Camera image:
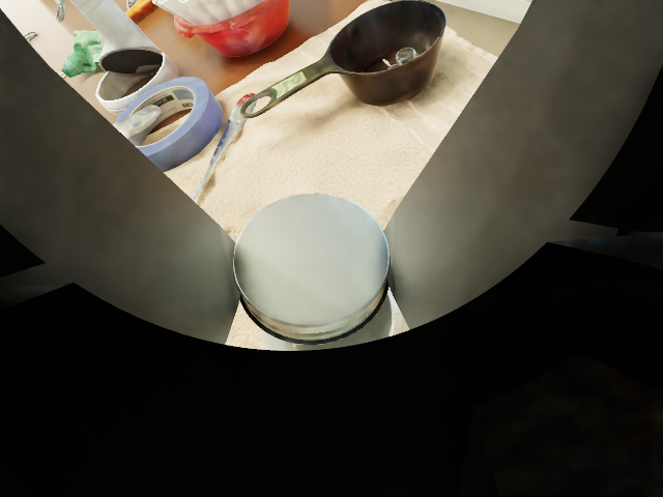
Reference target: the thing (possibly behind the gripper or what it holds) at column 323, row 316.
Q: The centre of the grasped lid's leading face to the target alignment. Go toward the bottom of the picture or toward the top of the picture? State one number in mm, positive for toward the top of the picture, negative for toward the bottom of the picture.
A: -11.7
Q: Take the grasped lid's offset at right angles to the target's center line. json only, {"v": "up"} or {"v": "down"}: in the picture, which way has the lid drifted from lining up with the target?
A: {"v": "up"}
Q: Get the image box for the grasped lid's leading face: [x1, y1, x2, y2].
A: [236, 211, 389, 345]
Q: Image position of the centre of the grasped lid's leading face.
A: (313, 271)
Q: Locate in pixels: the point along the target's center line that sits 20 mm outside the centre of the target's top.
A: (298, 288)
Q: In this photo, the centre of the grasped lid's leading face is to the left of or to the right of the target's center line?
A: Left
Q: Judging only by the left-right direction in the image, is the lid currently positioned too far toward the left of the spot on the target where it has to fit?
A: Yes
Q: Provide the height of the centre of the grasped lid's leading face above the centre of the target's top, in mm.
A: 6.2 mm
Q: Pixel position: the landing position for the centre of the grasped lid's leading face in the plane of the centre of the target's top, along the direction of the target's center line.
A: (319, 280)
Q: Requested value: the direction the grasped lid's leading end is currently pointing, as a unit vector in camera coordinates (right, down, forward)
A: [0.01, 0.54, 0.84]
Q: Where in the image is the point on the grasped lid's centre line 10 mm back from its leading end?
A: (311, 252)
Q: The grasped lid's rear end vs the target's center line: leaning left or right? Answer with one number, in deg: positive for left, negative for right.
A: -15
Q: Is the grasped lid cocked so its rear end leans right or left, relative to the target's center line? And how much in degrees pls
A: Right, 15°
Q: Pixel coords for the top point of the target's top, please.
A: (324, 257)
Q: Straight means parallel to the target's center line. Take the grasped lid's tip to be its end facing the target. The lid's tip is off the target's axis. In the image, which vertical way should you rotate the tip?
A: Up
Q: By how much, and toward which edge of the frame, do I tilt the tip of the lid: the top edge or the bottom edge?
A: 2° toward the top edge
